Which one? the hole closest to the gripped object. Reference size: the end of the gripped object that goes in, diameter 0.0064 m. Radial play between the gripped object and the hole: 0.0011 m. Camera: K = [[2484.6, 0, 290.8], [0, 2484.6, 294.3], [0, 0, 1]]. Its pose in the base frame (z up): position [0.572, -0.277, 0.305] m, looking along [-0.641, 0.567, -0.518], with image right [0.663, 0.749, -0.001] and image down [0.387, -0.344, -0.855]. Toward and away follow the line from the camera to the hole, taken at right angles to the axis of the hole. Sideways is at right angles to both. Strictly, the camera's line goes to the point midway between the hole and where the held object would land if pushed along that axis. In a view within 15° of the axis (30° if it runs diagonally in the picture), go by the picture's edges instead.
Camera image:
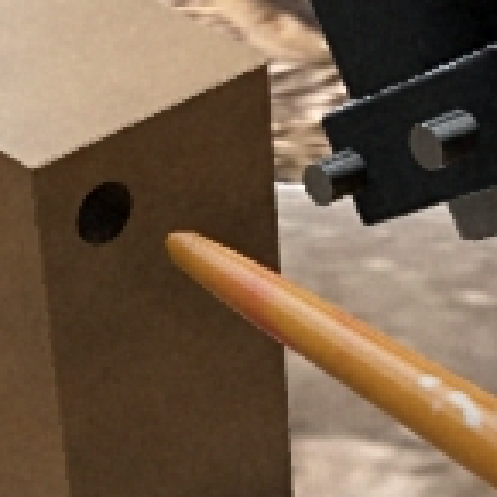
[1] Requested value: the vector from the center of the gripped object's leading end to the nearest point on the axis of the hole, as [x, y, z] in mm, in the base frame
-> [0.0, -5.7, 3.5]
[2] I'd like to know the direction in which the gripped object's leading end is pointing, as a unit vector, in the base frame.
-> [-1.00, -0.02, 0.05]
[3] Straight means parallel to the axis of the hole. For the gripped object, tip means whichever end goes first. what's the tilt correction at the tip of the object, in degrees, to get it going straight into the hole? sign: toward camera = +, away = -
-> -3°
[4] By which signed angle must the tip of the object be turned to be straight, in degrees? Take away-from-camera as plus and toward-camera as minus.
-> +3°
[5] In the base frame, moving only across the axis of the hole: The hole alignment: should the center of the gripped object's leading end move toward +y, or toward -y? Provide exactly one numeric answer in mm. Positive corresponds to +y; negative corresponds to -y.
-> -6
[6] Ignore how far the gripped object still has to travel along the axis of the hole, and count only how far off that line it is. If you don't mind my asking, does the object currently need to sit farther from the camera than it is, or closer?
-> closer
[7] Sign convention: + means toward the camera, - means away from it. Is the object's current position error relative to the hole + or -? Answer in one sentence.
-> The error is -.
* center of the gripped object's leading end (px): (171, 239)
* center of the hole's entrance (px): (104, 213)
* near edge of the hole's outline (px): (83, 200)
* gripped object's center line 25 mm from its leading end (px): (309, 326)
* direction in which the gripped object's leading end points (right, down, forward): [-0.68, -0.42, 0.60]
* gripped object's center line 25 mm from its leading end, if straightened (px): (306, 319)
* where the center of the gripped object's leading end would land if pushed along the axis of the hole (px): (142, 222)
